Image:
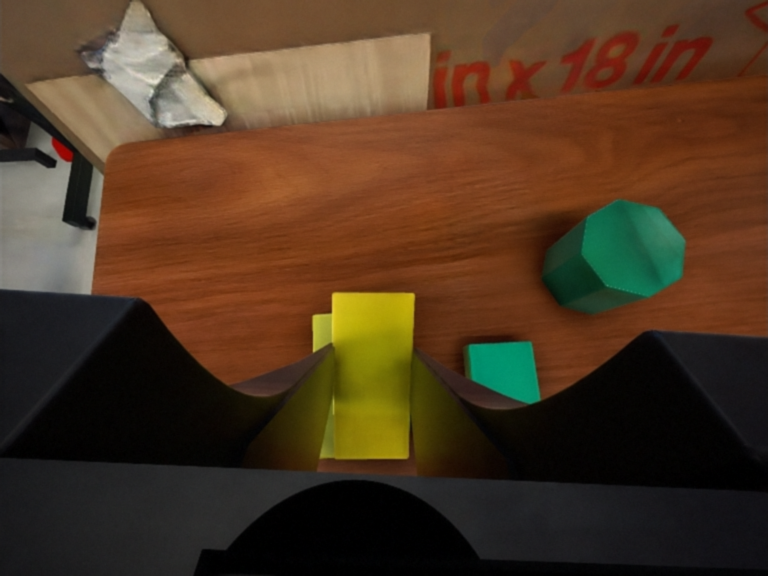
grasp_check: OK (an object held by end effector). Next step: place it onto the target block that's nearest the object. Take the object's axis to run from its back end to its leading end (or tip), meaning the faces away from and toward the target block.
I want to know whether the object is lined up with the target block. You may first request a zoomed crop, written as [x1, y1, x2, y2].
[250, 240, 530, 520]
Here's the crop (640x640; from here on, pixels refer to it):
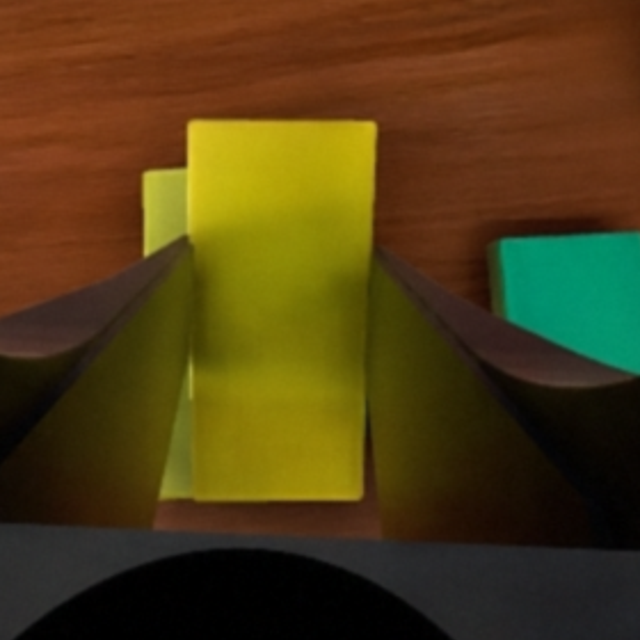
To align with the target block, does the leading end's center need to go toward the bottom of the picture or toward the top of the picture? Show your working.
Leading end at (280, 316), target block at (220, 322)
Gap along the axis ≈ 7.3 mm
Pushed straight on, it lands at (283, 316)
Its miss has a component of 6.4 px toward the top of the picture
Scale that way ≈ 5.48 px/mm
Offset = 6.4 / 5.48 = 1.2 mm
Answer: Down
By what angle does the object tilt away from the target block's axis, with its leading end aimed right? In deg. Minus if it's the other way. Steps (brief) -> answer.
Leading end at (280, 316)
20 mm back along its center line: (281, 317)
If it were straight, that would be at (272, 318)
The difference has a component of 9.7 px right
At about 6.43 px/mm, that's 9.7 / 6.43 = 1.5 mm
Its back end leans asin(1.5 / 20) = 4° that way, so its leading end points left
Answer: -4
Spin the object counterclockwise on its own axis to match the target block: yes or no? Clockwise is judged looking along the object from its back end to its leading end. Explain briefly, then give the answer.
Across its leading end, its midline runs from (279, 499) to (281, 152)
Matched to the target block, that would run from (289, 498) to (272, 152)
So it's rolled about 3° clockwise
Answer: Yes
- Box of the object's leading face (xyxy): [192, 152, 365, 500]
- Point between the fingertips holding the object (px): (276, 258)
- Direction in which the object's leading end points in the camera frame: [-0.04, 0.25, 0.97]
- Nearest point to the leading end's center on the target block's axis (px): (214, 323)
